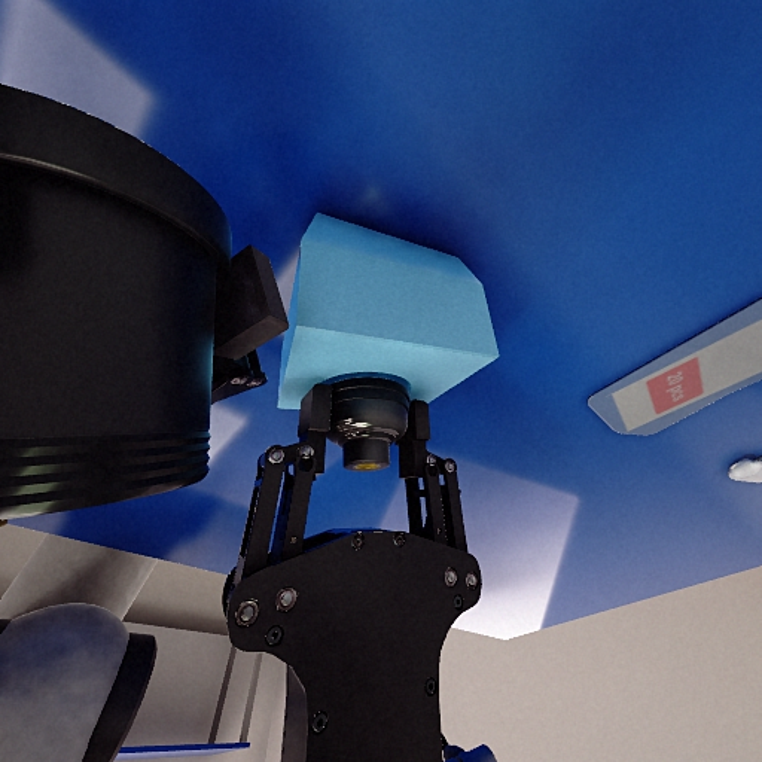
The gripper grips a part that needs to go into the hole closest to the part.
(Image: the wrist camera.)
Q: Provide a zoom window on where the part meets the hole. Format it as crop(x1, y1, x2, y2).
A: crop(280, 350, 450, 520)
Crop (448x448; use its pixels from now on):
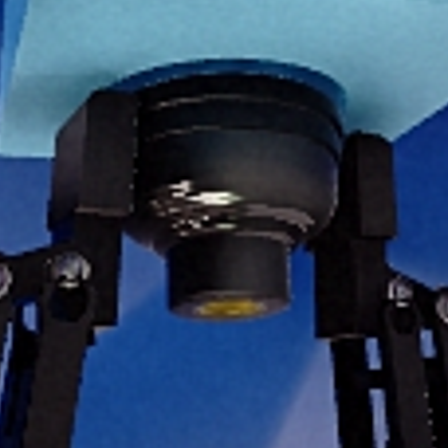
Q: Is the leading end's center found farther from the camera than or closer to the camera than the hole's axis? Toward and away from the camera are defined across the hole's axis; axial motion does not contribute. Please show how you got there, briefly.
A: Leading end at (223, 126), hole at (221, 111)
Gap along the axis ≈ 1.7 mm
Pushed straight in, it lands at (222, 117)
Its miss has a component of 5.8 px farther from the camera
Scale that way ≈ 2.06 px/mm
Offset = 5.8 / 2.06 = 2.8 mm
Final answer: farther
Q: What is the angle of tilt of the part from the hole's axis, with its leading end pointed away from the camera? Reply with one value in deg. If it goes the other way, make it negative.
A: +5
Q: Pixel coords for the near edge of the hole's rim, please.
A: (219, 58)
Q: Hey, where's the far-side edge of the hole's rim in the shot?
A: (223, 151)
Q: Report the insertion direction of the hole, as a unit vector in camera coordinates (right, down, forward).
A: [-0.06, -0.92, 0.39]
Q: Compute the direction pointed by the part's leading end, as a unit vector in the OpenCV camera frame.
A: [-0.06, -0.88, 0.46]
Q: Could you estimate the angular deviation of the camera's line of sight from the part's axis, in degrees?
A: 65
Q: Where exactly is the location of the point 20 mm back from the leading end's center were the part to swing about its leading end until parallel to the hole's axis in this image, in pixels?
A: (227, 241)
